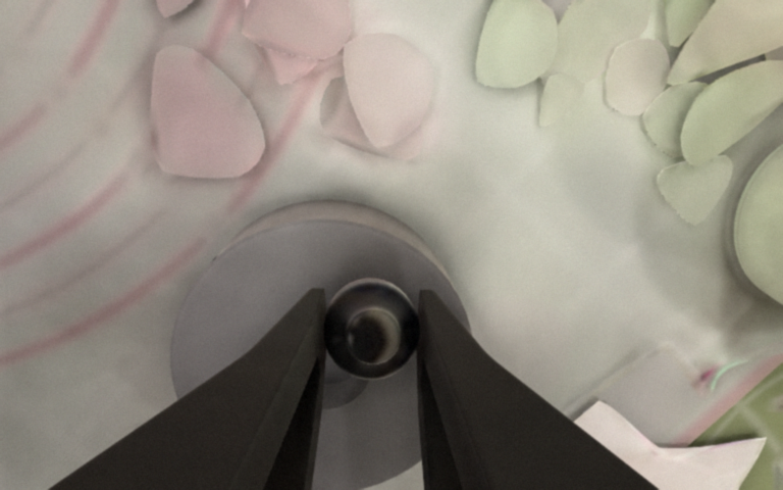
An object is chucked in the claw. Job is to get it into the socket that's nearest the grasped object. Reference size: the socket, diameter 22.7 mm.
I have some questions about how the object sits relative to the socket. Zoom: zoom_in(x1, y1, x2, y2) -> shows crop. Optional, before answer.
zoom_in(130, 70, 540, 480)
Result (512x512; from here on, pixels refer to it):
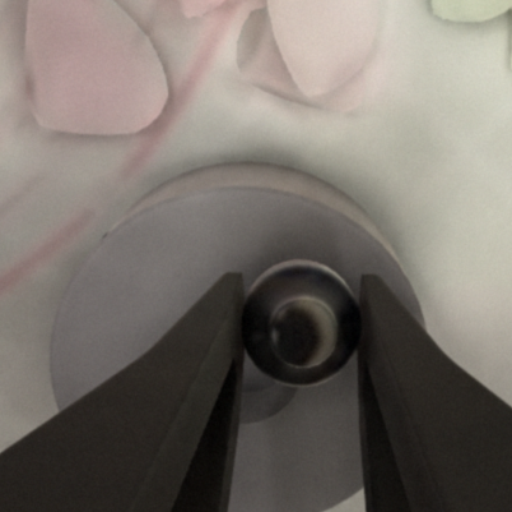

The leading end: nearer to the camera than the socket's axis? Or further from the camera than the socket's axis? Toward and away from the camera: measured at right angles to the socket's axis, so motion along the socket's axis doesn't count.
Nearer

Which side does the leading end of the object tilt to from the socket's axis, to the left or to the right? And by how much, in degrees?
1.3° right

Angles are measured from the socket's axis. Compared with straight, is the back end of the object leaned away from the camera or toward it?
Toward the camera

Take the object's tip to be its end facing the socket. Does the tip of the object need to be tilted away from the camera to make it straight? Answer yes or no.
no

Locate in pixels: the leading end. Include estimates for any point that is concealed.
[299, 316]

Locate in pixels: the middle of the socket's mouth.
[242, 371]

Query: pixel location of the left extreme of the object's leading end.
[242, 315]

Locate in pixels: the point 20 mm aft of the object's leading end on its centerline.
[301, 326]

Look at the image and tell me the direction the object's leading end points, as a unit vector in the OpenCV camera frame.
[-0.06, 0.07, 1.00]

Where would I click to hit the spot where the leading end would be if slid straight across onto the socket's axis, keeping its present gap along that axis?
[241, 382]

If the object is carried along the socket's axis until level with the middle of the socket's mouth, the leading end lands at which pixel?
[299, 307]
